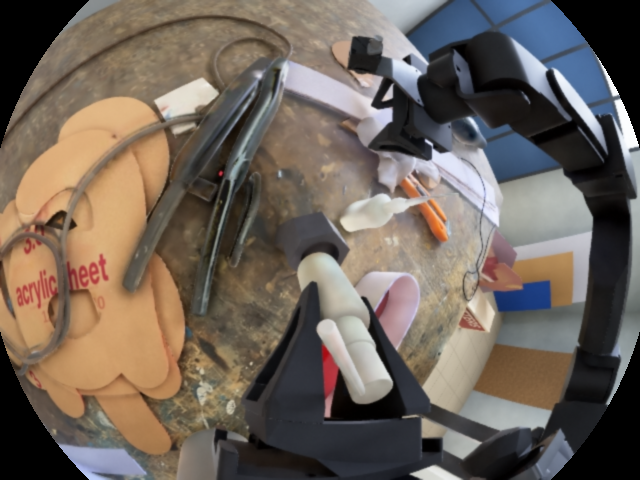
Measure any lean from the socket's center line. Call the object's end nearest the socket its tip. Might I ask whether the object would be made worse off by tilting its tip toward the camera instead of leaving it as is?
No
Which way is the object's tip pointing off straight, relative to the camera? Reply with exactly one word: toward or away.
away
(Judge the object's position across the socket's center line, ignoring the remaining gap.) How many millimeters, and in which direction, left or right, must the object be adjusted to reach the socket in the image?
6 mm, right
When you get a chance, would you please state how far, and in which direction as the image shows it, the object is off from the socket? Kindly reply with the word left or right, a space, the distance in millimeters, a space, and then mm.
left 6 mm
